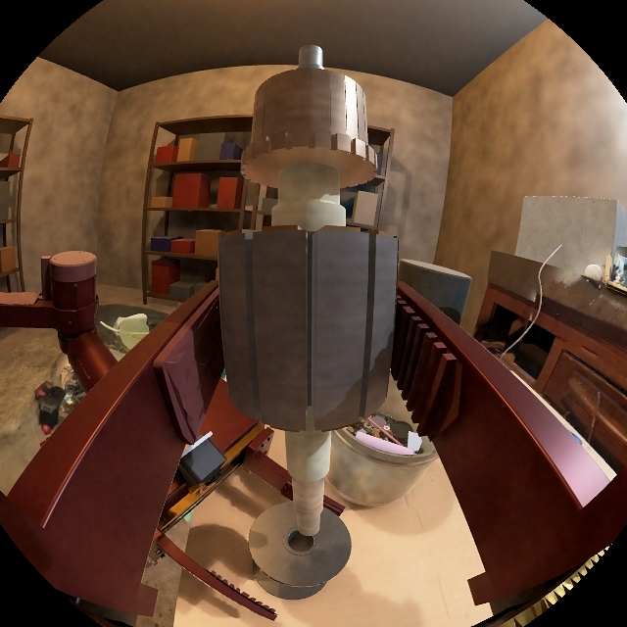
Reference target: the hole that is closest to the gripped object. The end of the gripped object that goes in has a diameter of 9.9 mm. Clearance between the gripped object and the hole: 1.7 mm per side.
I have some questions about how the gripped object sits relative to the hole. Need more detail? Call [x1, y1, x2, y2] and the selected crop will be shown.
[260, 480, 360, 580]
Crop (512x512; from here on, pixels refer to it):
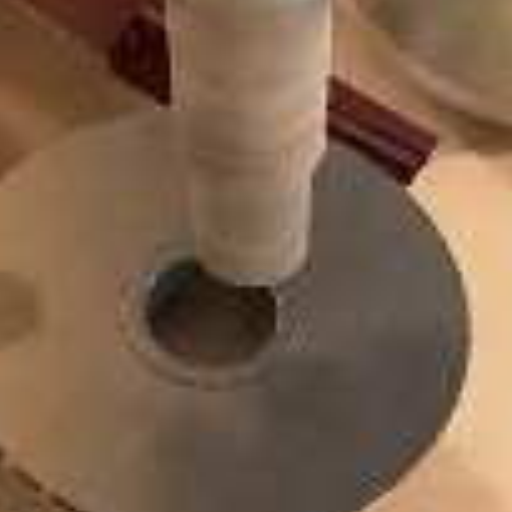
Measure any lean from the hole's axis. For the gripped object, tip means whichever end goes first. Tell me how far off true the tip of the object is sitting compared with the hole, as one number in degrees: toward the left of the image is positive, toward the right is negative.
-8.9°
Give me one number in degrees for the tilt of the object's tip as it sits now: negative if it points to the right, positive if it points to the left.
-8.9°
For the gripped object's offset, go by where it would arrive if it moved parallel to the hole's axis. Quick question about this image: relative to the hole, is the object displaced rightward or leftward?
It's displaced rightward.
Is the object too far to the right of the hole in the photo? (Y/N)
Y
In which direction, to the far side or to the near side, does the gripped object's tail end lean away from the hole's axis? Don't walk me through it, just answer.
far side
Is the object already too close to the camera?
Yes
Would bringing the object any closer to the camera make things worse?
Yes
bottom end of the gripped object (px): [251, 248]
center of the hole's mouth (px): [211, 310]
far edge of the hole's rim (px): [229, 259]
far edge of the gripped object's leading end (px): [265, 207]
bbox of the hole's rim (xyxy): [144, 256, 277, 366]
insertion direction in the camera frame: [-0.14, 0.93, 0.33]
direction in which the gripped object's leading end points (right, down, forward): [-0.01, 0.98, 0.21]
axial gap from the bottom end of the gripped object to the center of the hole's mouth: 24.0 mm
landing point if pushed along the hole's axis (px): [222, 328]
